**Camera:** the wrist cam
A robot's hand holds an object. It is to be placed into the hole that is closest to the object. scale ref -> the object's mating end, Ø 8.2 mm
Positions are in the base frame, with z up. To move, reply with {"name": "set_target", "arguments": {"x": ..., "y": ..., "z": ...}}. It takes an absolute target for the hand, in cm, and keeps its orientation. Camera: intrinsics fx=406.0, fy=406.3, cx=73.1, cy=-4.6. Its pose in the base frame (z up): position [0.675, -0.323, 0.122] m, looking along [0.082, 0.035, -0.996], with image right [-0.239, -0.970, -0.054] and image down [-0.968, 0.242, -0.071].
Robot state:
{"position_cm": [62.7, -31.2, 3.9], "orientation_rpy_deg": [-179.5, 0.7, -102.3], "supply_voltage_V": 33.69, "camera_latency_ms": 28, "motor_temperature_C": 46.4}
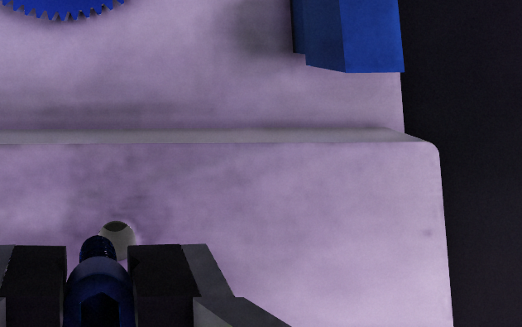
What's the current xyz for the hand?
[62.7, -31.2, 3.9]
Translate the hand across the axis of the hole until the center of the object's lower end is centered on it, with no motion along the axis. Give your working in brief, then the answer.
Now at [62.7, -31.2, 3.9]
Move by [-0.1, -0.5, 0.0]
x: 62.7 - 0.1 = 62.6
y: -31.2 - 0.5 = -31.7
z: 3.9 + 0.0 = 3.9
Answer: {"name": "set_target", "arguments": {"x": 62.6, "y": -31.7, "z": 3.9}}
